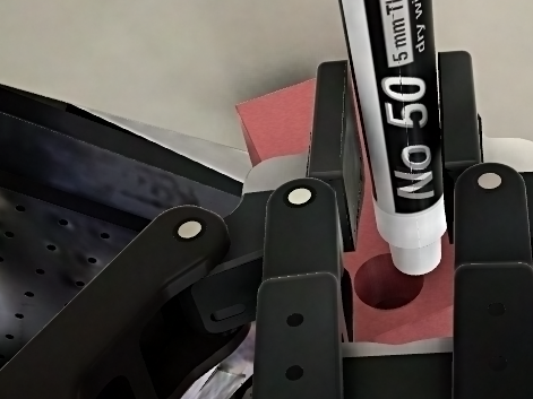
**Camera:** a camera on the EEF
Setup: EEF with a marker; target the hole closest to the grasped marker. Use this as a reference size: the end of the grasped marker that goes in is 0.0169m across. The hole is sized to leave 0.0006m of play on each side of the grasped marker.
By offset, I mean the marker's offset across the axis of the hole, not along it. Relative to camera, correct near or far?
Far
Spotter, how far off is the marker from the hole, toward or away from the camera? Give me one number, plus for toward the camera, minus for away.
+3.0 mm
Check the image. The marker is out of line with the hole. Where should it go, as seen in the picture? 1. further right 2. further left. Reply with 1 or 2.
2
